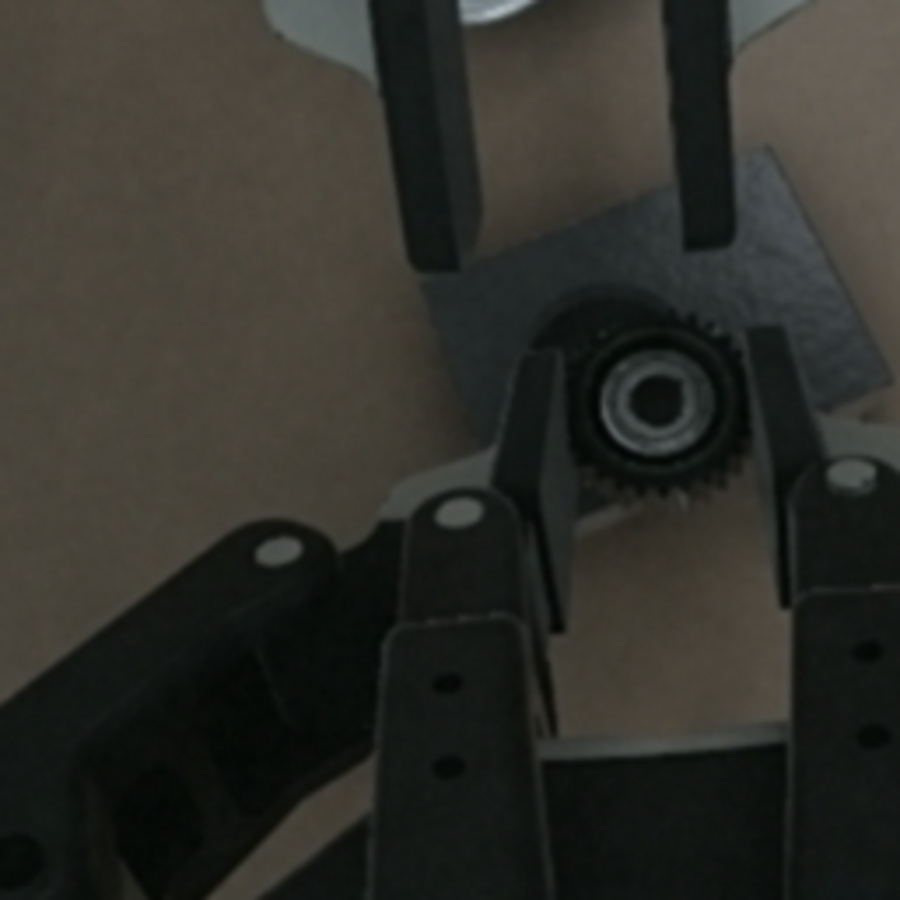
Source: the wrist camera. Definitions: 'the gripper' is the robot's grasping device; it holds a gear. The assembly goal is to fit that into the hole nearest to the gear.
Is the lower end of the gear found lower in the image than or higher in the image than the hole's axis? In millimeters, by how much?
Lower, 12.7 mm

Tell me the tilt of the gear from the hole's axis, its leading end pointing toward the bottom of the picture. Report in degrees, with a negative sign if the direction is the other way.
5

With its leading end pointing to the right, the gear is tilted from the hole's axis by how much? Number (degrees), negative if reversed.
2
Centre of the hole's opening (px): (607, 367)
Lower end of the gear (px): (661, 425)
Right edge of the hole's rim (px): (699, 368)
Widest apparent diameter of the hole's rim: 182 px
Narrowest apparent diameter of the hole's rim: 173 px
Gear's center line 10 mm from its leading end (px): (657, 403)
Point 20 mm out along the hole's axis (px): (597, 329)
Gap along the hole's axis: 13.4 mm
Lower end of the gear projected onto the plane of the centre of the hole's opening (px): (664, 443)
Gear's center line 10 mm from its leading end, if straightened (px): (659, 409)
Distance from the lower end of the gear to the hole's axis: 15.9 mm
